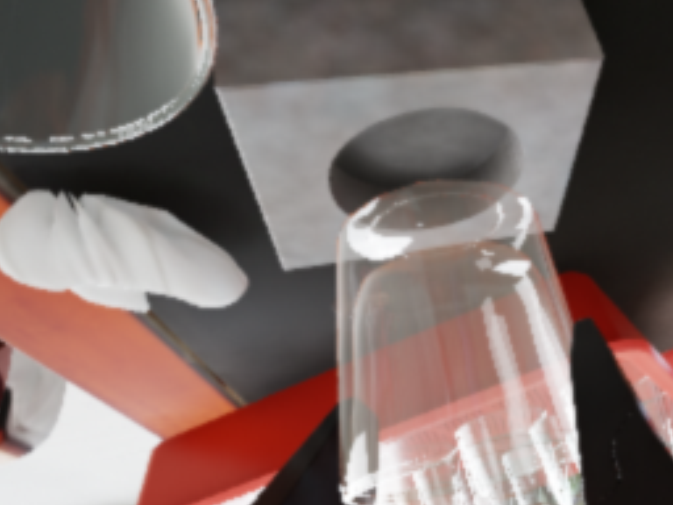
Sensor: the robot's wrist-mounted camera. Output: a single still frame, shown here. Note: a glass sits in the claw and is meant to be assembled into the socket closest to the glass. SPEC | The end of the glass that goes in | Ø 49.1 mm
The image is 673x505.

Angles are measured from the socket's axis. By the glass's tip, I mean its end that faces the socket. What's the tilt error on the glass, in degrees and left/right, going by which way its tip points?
2° right
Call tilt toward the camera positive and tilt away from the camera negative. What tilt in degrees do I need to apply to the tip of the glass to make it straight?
-5°
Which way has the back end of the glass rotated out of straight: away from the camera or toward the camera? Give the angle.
Away from the camera, 5°
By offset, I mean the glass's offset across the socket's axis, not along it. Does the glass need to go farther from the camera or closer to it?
Farther from the camera, by 8.6 mm.
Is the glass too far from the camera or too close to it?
Too close to the camera, by 8.6 mm.
